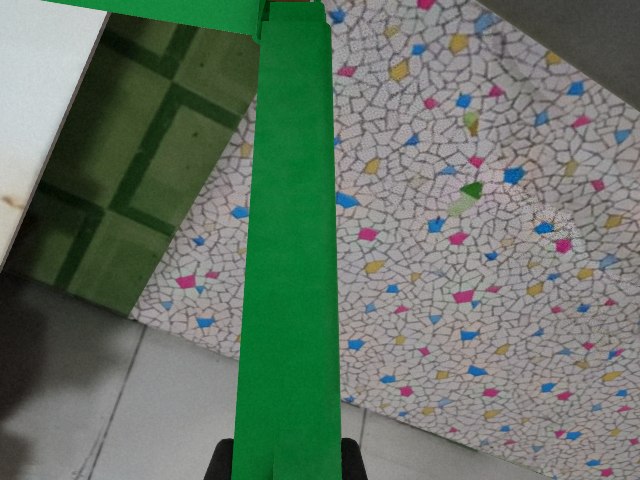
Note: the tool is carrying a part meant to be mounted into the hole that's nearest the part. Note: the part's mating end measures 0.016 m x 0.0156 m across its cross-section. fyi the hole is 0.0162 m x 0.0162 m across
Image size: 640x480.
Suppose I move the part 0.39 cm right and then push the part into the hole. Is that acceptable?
Not yet. That move goes the wrong way. Swing the part's rear end 6 degrees left and 13 degrees toward the camera, pivoting on its leading end. Twist it 8 degrees clockwise, as seen from its rear end. Shift the part 0.39 cm left. Then guide it straight in.
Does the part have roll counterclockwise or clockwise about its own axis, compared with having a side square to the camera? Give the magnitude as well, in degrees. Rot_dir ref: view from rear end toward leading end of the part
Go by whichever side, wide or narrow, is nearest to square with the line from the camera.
Counterclockwise, 2 degrees
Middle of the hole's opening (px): [285, 18]
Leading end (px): [298, 24]
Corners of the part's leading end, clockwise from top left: [270, 1], [324, 1], [324, 45], [272, 45]
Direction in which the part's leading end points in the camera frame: [-0.01, -0.81, 0.58]
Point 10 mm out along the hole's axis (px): [282, 32]
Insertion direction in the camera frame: [0.04, -0.65, 0.76]
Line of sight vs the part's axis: 37 degrees
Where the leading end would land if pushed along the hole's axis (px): [298, 20]
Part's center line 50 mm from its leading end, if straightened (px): [283, 110]
